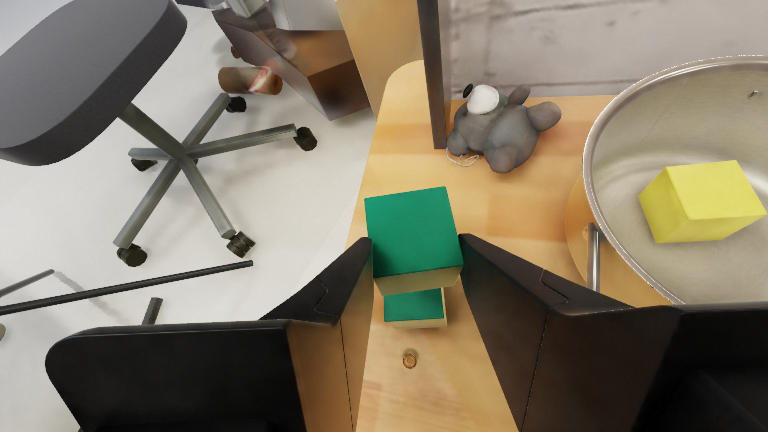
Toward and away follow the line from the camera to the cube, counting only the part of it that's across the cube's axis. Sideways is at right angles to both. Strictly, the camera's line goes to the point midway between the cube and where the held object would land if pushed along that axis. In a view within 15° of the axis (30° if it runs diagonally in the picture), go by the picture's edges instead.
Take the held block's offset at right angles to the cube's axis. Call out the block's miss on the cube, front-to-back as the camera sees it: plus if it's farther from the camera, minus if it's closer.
+2.7 mm
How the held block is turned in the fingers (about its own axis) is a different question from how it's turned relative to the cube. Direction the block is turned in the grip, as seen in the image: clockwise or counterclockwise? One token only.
counterclockwise
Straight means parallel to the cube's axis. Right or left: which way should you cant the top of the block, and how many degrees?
Left, 6 degrees
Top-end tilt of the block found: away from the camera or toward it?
The top end is tilted 5° toward the camera.
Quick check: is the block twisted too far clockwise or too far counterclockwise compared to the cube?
counterclockwise
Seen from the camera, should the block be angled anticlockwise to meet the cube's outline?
No
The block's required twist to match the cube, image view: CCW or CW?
CW
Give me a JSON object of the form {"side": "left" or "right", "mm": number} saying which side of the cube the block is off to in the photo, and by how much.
{"side": "right", "mm": 7.3}
